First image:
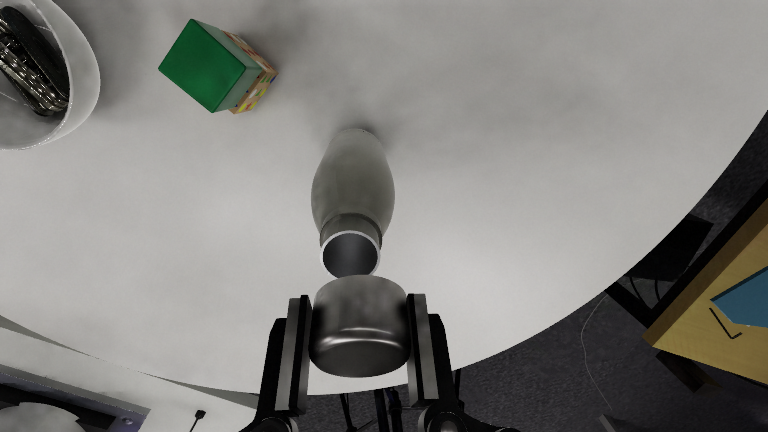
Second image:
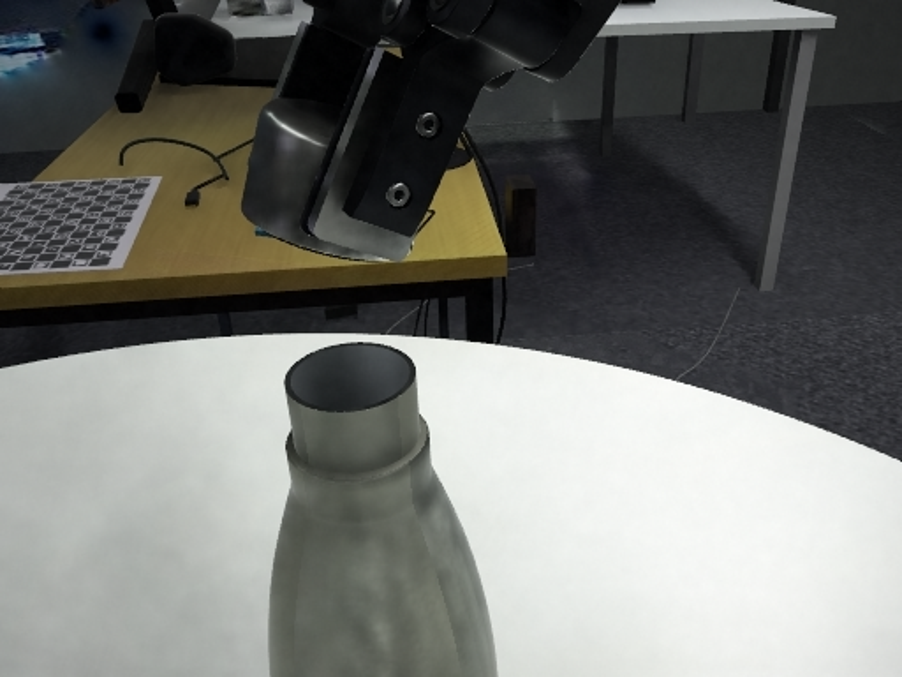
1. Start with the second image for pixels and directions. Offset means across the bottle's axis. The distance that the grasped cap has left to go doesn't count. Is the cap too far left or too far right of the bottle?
left

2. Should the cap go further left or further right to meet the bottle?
right

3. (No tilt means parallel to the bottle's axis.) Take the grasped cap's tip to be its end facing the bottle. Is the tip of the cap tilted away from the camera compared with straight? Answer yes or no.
no

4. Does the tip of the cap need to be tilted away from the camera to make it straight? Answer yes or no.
yes

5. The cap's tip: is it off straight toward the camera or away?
Toward, by 6°.

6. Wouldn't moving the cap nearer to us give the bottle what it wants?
Yes

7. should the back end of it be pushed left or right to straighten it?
left

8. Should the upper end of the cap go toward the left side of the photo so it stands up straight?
Yes
